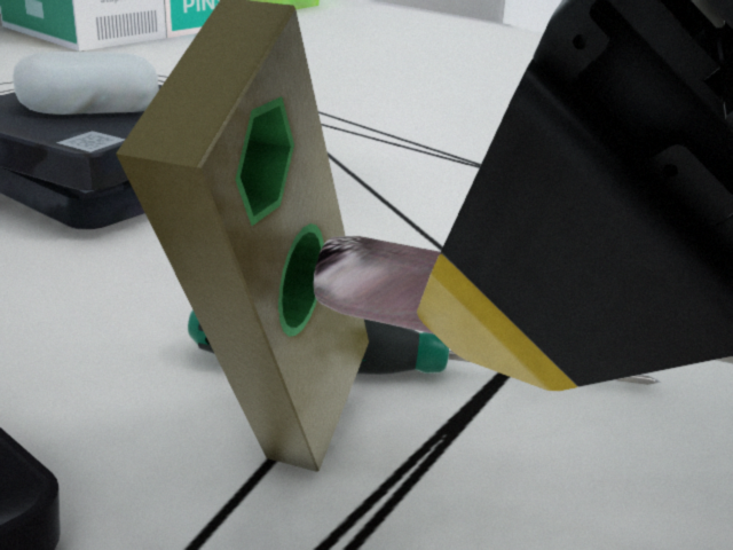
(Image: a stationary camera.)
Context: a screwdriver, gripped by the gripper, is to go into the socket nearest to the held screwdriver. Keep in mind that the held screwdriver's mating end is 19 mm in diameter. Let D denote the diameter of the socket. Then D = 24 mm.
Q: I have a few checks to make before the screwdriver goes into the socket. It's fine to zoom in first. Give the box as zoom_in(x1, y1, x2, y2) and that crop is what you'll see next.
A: zoom_in(260, 170, 460, 370)
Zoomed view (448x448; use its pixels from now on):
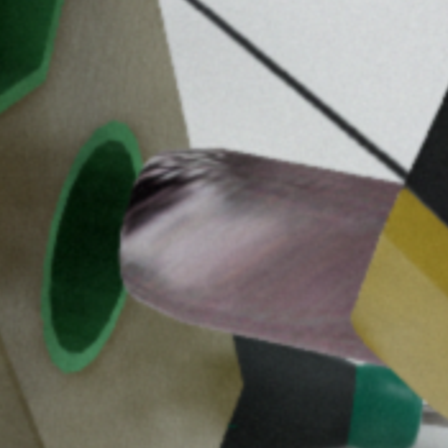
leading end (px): (135, 221)
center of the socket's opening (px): (95, 247)
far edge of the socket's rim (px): (131, 253)
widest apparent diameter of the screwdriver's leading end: 144 px
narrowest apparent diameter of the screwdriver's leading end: 44 px
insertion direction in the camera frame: [-0.94, -0.19, 0.28]
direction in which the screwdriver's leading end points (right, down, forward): [-0.95, -0.19, 0.25]
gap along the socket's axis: 5.2 mm
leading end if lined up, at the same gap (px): (139, 256)
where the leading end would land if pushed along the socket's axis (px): (90, 212)
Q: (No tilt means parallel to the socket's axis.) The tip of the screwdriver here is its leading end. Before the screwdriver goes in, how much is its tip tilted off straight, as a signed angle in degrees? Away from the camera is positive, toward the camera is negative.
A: -2°
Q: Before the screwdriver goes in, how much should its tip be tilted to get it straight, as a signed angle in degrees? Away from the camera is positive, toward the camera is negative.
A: +2°
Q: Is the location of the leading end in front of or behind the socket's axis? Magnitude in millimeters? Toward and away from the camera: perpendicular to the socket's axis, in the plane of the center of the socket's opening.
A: in front, 3.7 mm
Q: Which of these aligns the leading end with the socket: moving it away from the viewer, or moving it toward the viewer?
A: away
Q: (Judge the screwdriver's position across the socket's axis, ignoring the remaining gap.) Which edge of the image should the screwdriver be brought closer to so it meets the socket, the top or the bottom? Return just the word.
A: bottom
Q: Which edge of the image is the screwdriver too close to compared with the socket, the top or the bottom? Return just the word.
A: top
